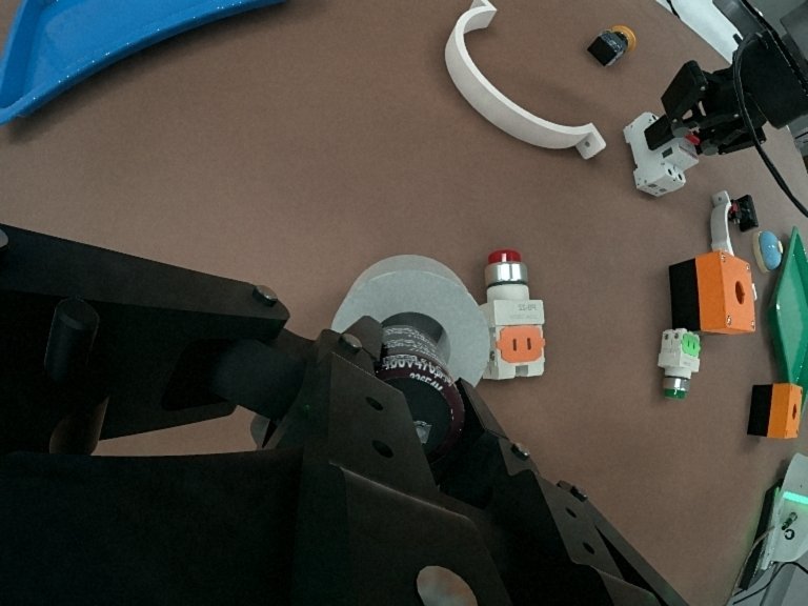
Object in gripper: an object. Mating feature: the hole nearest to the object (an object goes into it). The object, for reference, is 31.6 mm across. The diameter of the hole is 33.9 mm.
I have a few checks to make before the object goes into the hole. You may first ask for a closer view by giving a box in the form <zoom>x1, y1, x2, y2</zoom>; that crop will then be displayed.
<zoom>280, 250, 470, 440</zoom>
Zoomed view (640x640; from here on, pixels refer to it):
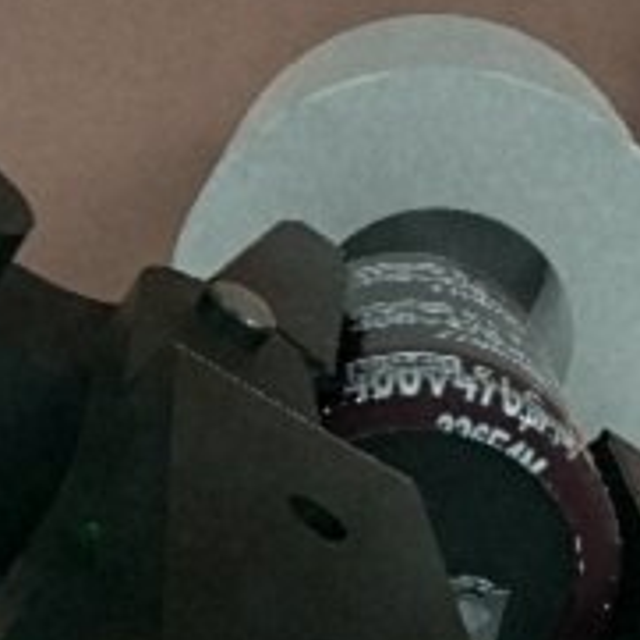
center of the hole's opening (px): (436, 340)
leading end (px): (405, 390)
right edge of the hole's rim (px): (574, 337)
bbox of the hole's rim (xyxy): [298, 207, 574, 462]
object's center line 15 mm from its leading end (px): (407, 437)
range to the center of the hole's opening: 15.0 cm
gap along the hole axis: 15.1 mm
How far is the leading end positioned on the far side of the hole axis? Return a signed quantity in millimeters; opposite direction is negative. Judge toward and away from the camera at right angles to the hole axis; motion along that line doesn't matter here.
-0.7
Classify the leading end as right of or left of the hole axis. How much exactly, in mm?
3.7 mm left
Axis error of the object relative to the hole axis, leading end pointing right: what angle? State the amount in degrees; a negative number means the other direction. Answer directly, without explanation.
-1.4
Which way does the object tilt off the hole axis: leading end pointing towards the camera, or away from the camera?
away
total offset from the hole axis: 3.8 mm
